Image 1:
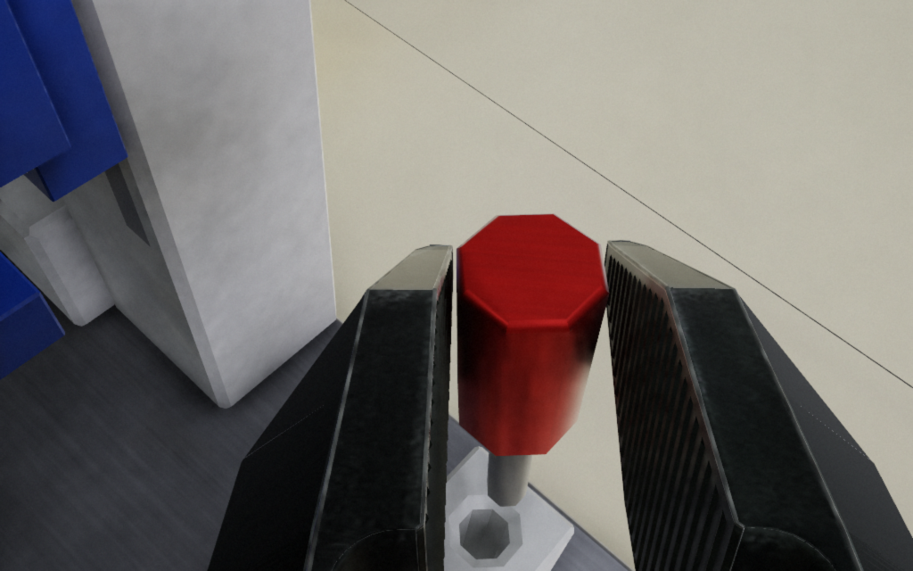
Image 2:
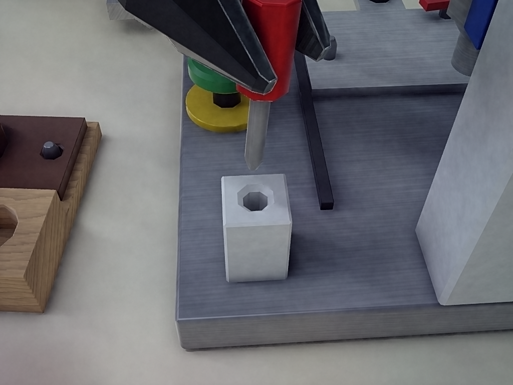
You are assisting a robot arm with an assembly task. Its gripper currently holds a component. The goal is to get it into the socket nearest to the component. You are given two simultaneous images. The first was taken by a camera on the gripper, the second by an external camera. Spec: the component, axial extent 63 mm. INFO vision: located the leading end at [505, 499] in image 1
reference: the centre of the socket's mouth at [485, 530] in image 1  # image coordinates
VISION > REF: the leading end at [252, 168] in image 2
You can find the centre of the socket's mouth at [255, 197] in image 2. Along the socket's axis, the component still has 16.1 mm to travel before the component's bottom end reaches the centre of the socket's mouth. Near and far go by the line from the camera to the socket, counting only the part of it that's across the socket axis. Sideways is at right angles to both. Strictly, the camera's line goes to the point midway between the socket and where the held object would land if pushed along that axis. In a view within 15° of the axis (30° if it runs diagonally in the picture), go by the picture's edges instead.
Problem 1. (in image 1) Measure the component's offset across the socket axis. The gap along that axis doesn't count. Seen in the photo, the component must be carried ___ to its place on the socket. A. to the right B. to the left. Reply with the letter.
B
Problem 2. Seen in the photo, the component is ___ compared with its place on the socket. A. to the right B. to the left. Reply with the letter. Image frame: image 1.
A
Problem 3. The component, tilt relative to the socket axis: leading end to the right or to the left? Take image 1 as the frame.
Right
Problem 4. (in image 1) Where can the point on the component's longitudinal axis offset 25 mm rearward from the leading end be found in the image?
[512, 431]
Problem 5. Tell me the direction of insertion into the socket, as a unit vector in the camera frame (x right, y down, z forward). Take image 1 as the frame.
[-0.08, 0.56, 0.82]
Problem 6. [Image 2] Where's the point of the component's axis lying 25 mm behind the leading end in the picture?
[259, 109]
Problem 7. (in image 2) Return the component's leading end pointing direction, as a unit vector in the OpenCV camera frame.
[-0.08, 0.69, 0.72]
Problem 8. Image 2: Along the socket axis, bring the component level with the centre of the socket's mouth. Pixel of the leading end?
[252, 199]
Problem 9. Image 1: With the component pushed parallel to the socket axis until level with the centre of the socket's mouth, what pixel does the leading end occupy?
[493, 530]
